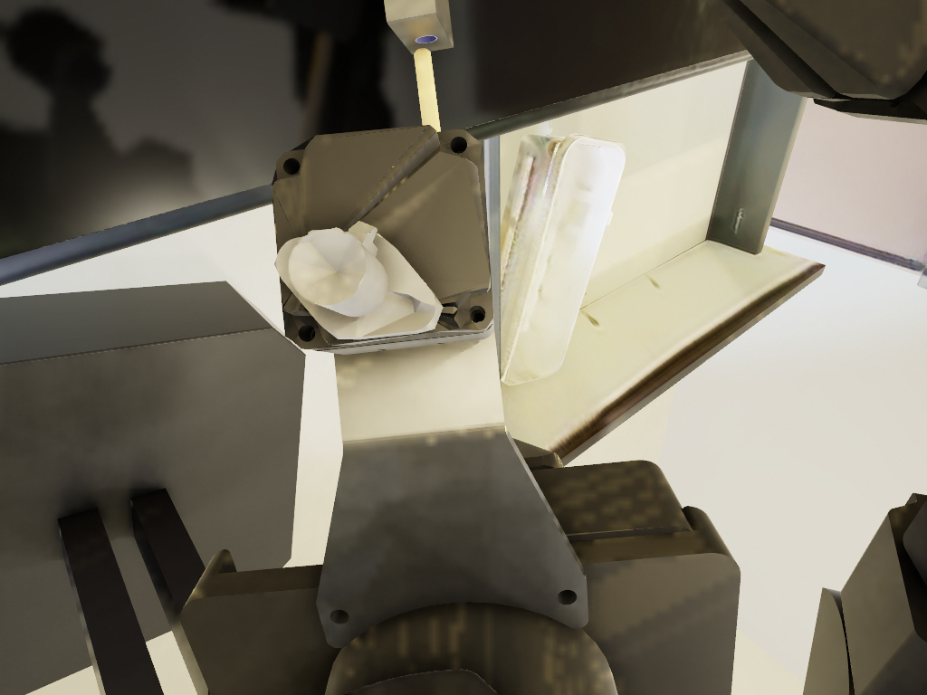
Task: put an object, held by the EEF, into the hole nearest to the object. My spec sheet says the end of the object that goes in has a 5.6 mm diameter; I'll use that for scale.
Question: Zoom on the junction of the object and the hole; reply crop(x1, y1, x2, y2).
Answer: crop(360, 10, 480, 130)
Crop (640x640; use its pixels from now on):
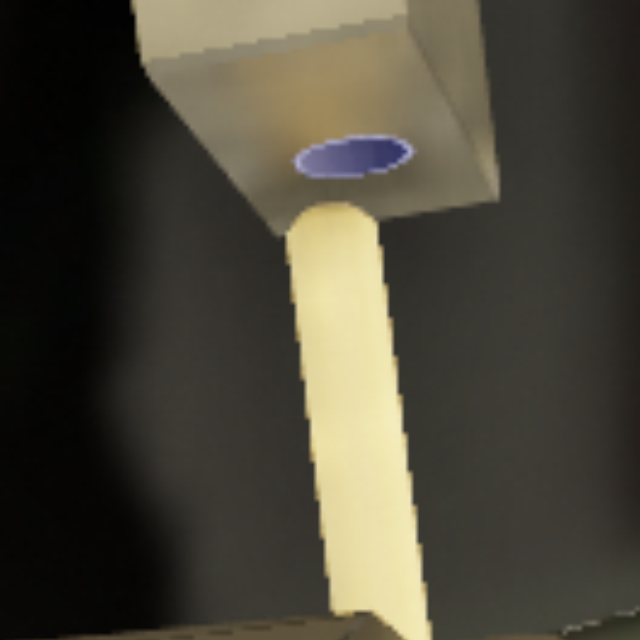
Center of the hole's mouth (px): [353, 157]
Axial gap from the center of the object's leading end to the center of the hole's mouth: 2 mm

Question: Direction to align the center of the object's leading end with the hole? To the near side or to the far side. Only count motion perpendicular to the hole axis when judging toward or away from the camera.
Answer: Near side
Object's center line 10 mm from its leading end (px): [351, 389]
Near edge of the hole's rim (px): [351, 139]
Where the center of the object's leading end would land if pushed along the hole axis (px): [325, 179]
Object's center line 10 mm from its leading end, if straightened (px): [351, 389]
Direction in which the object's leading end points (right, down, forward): [-0.12, -0.97, -0.20]
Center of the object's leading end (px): [329, 212]
